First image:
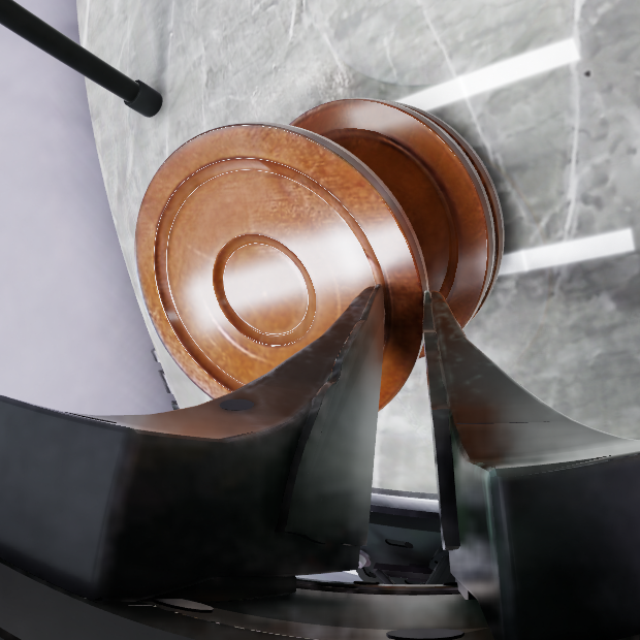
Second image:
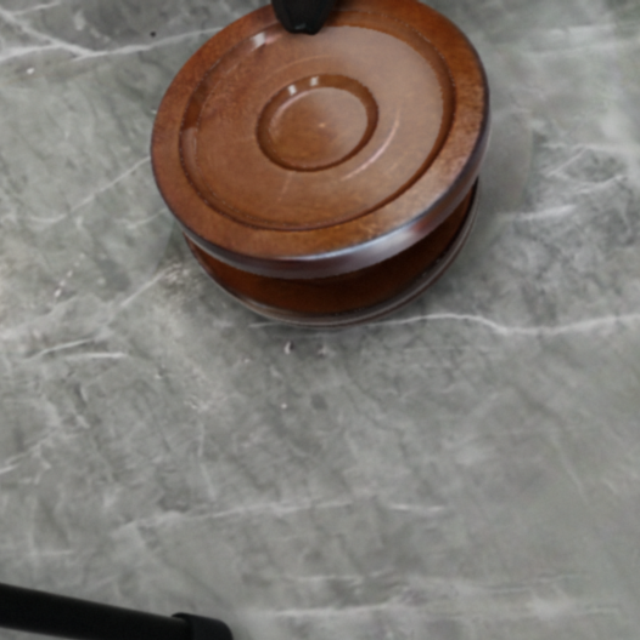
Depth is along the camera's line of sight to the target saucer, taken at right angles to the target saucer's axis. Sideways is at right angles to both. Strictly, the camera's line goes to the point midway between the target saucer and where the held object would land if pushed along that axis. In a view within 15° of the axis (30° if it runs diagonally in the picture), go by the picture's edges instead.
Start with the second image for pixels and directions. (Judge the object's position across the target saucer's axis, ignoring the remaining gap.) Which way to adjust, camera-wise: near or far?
Far.

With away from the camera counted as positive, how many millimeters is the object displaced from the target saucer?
-10.0 mm

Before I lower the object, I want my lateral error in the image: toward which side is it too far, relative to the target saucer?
The right.

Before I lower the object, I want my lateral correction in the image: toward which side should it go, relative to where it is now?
The left.

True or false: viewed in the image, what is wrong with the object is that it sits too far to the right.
True

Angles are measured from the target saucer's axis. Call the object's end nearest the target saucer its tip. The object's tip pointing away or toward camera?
toward

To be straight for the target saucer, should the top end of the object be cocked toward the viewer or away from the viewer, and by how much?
Toward the viewer, 12°

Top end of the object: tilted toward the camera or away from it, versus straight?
Away
